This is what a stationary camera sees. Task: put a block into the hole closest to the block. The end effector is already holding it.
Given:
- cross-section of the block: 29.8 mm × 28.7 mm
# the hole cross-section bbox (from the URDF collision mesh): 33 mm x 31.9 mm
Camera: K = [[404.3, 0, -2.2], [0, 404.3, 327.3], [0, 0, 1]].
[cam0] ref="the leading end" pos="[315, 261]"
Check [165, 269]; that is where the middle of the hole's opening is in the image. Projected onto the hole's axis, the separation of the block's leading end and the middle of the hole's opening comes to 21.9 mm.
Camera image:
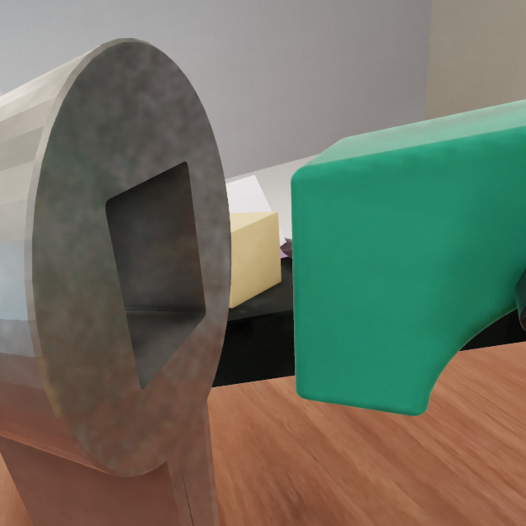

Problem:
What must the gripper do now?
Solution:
Roll the block 2.3° counterclockwise, as seen from its tail end. Then guide it straight in.
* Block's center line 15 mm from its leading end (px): [477, 254]
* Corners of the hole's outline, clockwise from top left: [103, 201], [187, 159], [206, 314], [141, 392]
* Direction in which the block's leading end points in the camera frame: [-0.68, -0.07, 0.73]
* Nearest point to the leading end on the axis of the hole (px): [315, 262]
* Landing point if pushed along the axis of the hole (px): [165, 269]
